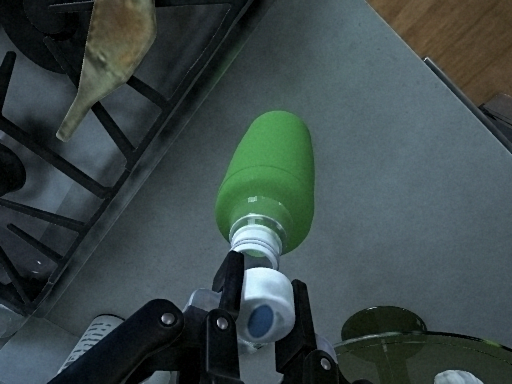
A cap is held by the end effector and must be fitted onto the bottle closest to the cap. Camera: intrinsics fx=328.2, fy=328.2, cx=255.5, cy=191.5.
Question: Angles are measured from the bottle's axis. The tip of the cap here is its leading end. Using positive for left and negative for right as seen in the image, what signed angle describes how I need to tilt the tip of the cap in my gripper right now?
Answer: -6°
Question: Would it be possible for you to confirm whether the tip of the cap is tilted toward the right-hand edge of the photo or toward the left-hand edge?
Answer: It is tilted toward the left-hand edge.
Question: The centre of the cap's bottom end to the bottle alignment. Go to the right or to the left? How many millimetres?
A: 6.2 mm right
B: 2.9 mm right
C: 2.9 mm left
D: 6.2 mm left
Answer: D
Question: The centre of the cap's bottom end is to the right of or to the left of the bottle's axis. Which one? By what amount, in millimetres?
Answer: right, 6.2 mm
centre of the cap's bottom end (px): [260, 292]
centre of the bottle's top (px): [251, 268]
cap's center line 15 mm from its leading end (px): [260, 318]
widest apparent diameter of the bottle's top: 50 px
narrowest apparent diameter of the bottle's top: 38 px
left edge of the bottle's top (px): [227, 264]
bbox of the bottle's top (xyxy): [227, 248, 277, 287]
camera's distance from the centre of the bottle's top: 17.3 cm
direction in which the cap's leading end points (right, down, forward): [0.02, -0.47, 0.88]
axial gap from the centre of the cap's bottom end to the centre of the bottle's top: 16.7 mm
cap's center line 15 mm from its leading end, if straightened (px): [256, 317]
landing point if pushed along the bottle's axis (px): [264, 268]
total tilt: 6 deg
